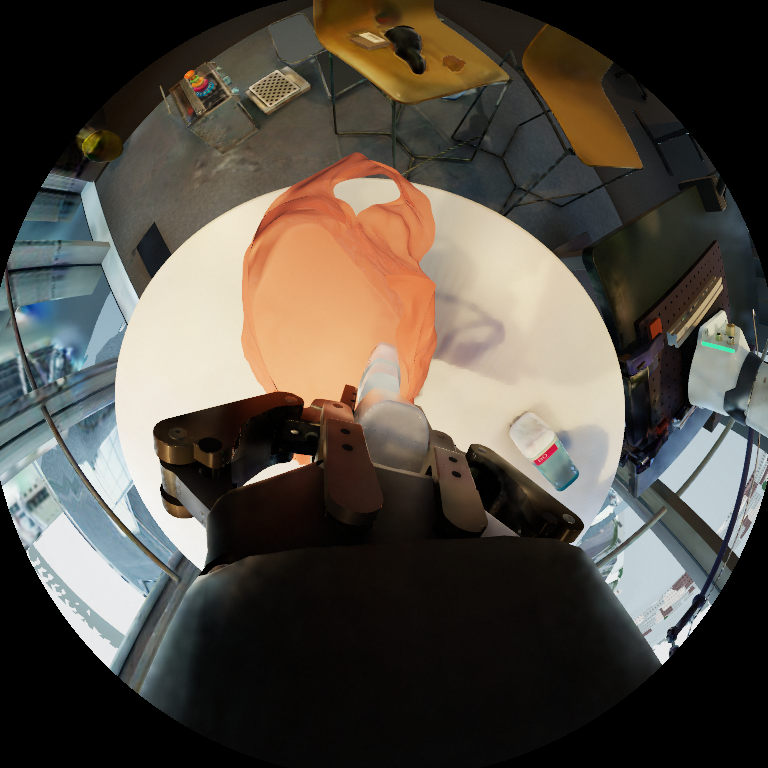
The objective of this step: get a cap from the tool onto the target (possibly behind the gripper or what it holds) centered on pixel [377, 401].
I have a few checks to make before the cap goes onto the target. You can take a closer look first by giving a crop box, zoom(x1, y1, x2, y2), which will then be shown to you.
zoom(240, 310, 480, 550)
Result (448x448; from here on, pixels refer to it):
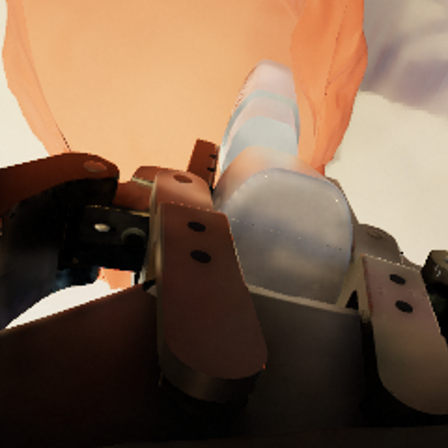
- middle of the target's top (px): (257, 171)
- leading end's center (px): (255, 226)
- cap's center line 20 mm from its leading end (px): (261, 247)
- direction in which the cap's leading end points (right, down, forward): [-0.10, -0.08, 0.99]
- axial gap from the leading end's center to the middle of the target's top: 40.2 mm
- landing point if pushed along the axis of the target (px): (259, 171)

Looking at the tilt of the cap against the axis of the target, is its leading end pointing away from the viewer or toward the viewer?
away

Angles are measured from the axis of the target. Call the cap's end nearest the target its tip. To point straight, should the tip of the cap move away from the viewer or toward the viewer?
toward

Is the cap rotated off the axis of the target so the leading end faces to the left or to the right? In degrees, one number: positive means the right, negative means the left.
-5
